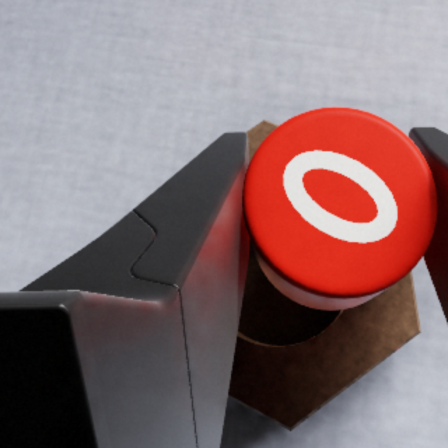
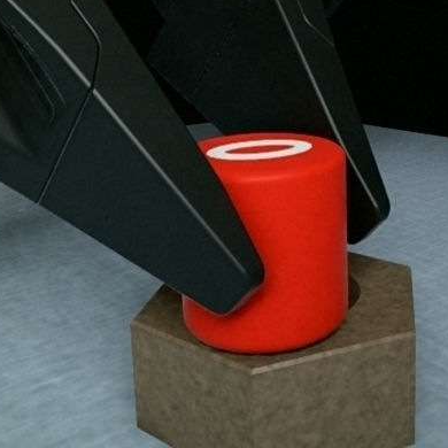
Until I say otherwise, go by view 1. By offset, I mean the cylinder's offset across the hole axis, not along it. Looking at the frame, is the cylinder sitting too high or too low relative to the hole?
Too high

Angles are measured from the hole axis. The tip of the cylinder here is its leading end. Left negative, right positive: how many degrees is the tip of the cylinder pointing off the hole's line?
-1.7°

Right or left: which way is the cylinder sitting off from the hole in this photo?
right
